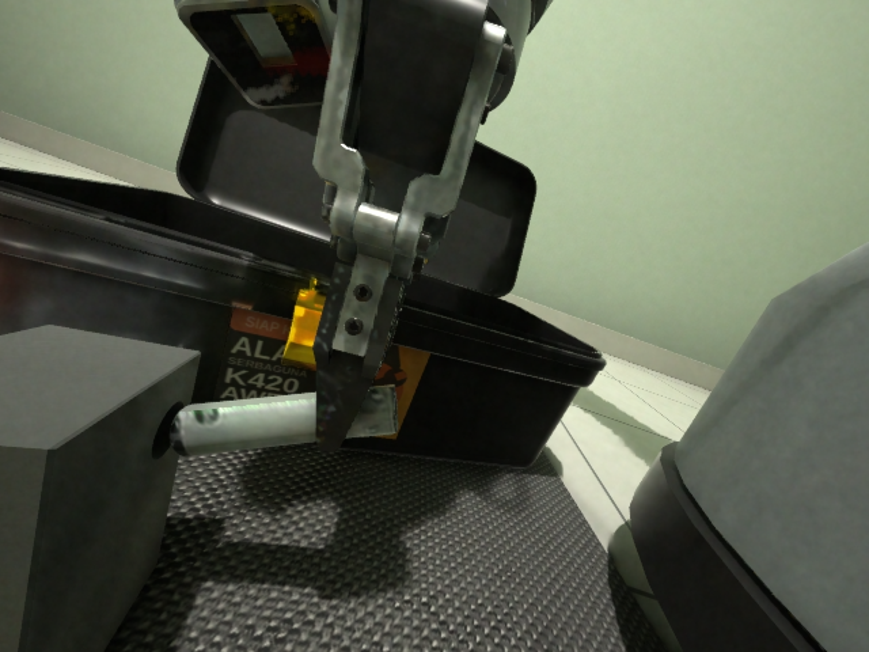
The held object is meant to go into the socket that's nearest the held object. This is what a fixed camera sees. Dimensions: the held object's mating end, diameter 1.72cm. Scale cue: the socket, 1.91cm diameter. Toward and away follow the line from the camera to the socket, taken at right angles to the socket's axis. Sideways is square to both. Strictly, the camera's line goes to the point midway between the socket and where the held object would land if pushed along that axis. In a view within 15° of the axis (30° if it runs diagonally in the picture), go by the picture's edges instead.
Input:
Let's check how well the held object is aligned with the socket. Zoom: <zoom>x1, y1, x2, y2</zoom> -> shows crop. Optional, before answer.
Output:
<zoom>120, 290, 390, 560</zoom>
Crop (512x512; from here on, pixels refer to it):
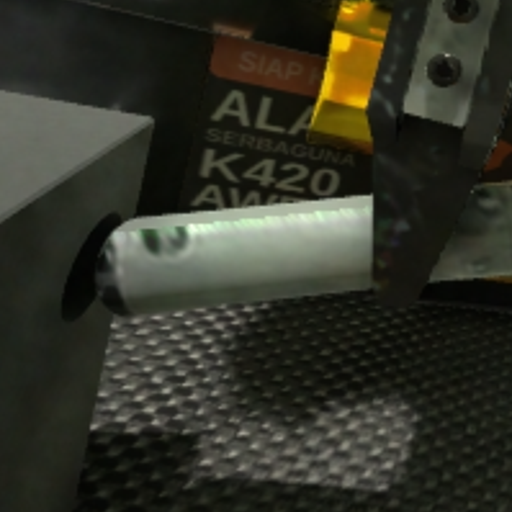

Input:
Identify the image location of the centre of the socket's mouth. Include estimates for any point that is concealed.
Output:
(93, 265)

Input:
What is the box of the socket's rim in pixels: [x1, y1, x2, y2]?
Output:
[60, 212, 122, 323]

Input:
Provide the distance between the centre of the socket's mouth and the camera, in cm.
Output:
14.1 cm

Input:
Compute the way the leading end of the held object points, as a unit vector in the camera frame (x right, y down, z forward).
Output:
[-0.99, 0.08, -0.09]

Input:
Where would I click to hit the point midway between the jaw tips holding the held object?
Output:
(406, 281)

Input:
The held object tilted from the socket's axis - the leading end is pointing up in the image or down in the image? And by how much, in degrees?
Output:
down, 12°

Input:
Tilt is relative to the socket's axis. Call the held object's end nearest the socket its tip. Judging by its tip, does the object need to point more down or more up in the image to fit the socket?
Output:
up

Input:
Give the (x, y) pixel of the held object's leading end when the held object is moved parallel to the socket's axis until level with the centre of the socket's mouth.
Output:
(94, 263)

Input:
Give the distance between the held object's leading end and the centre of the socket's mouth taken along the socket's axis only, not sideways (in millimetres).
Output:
5.3 mm

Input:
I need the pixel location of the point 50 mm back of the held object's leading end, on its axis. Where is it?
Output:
(406, 237)

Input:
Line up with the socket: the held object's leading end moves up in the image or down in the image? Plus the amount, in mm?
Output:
down, 0.4 mm

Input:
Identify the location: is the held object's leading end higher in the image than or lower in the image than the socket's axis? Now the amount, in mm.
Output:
higher, 0.4 mm

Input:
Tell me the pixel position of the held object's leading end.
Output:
(129, 266)

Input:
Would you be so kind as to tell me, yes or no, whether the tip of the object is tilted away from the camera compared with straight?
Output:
Yes

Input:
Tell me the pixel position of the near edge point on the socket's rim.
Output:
(73, 263)
